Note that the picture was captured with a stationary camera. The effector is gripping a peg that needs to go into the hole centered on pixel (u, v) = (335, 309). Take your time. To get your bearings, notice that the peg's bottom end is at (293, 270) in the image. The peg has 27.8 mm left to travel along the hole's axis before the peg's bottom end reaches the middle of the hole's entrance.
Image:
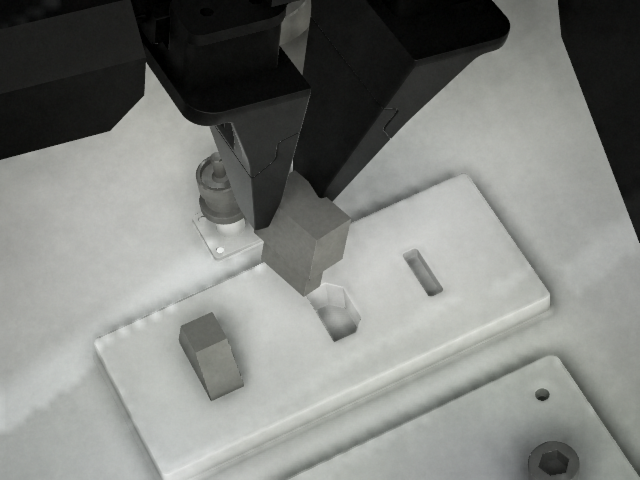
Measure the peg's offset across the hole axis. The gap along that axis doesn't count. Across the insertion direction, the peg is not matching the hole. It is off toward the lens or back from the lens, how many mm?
Toward the lens, 4.7 mm.

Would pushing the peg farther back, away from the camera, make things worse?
No

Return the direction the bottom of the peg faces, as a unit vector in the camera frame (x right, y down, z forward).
[-0.13, 0.66, 0.74]

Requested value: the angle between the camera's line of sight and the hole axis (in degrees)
34.0°

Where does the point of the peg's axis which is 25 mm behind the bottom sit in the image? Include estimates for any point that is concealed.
(305, 207)

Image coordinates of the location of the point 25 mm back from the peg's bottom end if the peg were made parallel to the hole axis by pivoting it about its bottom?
(283, 214)

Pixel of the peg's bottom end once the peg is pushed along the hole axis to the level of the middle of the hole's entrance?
(302, 328)

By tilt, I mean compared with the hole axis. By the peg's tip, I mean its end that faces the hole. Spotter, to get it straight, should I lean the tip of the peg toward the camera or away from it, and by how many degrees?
Away from the camera, 4.4°

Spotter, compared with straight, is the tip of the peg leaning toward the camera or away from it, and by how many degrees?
Toward the camera, 4.4°

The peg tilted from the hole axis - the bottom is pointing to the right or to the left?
Left
